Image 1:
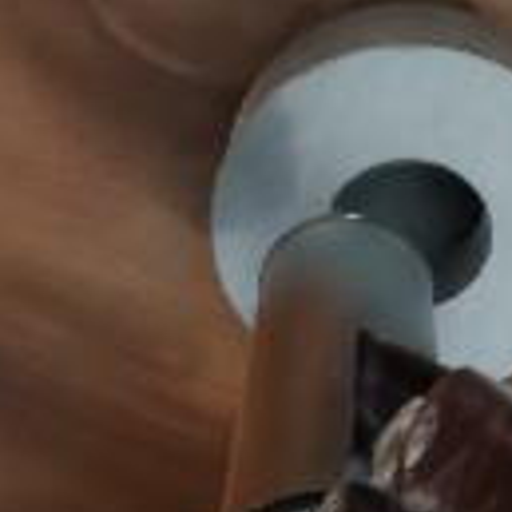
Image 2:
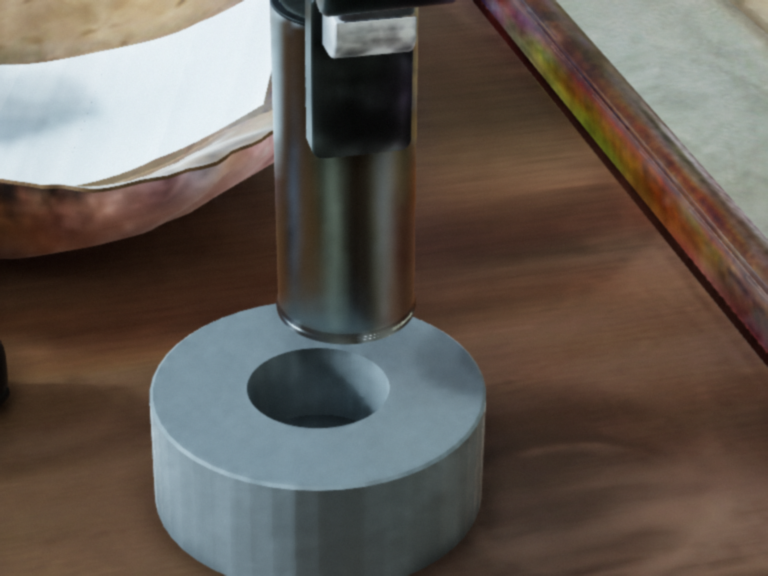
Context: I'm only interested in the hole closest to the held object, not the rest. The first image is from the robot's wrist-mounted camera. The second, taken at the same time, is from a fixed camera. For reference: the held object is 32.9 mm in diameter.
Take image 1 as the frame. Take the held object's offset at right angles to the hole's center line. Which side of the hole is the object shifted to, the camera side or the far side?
The far side, 3 mm.
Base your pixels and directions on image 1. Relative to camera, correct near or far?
Near
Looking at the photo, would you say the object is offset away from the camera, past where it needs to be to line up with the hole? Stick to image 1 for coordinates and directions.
Yes
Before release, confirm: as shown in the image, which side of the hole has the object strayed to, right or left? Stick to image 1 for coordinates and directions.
Left
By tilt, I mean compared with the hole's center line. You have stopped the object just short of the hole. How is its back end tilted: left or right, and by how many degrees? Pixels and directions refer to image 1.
Right, 2°
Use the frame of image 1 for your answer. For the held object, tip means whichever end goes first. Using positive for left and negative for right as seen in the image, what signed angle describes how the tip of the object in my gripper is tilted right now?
2°
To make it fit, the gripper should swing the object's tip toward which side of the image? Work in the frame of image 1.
Right
